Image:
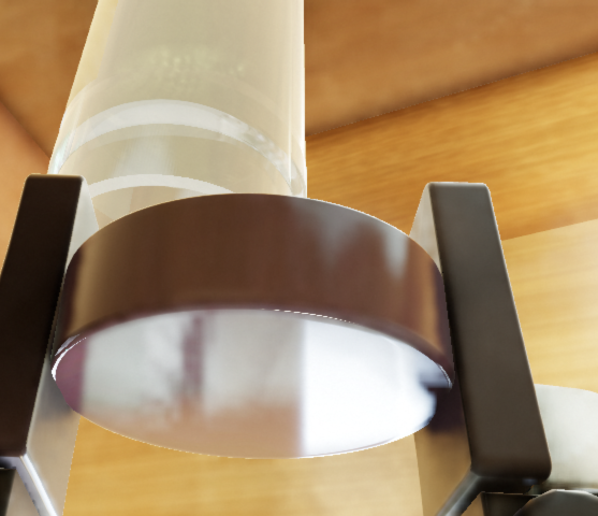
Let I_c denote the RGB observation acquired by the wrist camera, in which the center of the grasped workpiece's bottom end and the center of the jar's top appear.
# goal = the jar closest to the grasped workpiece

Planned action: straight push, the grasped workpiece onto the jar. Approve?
No. Swing the grasped workpiece's rear end 5° toward the camera, pivoting on its leading end. Move the grasped workpiece 11.5 mm left and 15.5 mm away from the camera. Then push it straight on.
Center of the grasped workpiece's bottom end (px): (251, 304)
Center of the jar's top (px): (168, 266)
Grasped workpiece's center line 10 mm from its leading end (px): (248, 383)
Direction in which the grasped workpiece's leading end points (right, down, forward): [0.06, -0.84, 0.54]
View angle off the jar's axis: 53°
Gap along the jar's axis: 16.3 mm
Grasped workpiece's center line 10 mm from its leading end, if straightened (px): (248, 379)
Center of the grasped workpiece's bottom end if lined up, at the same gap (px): (156, 361)
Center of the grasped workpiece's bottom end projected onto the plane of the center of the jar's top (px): (254, 203)
